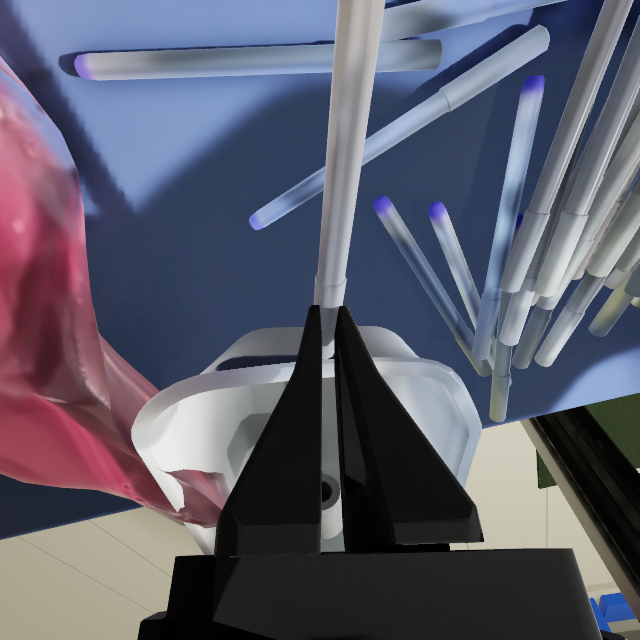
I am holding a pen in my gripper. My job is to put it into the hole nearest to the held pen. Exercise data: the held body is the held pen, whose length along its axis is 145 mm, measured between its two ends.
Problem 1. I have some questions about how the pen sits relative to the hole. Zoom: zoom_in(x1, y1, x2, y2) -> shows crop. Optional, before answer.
zoom_in(150, 210, 500, 560)
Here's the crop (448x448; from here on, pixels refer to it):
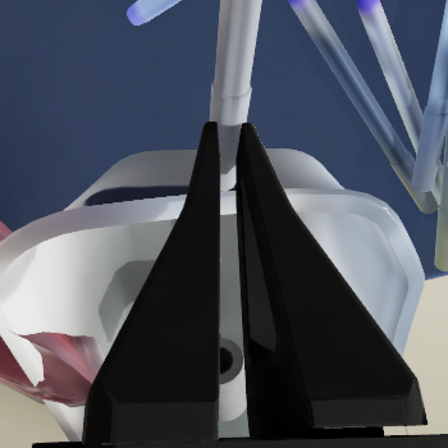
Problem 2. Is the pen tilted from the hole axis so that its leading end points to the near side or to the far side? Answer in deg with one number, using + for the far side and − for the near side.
14
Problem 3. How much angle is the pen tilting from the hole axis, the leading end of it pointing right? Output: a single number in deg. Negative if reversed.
-7
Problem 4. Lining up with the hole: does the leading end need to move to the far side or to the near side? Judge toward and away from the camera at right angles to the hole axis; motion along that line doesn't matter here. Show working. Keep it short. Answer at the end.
Leading end at (221, 181), hole at (219, 360)
Gap along the axis ≈ 109.2 mm
Pushed straight in, it lands at (244, 362)
Its miss has a component of 6.3 px to the near side
Scale that way ≈ 2.06 px/mm
Offset = 6.3 / 2.06 = 3.1 mm
=> Far side
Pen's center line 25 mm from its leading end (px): (226, 130)
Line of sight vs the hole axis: 30°
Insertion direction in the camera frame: [0.10, 0.81, 0.57]
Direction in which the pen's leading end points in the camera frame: [-0.06, 0.66, 0.75]
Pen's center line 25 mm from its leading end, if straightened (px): (213, 117)
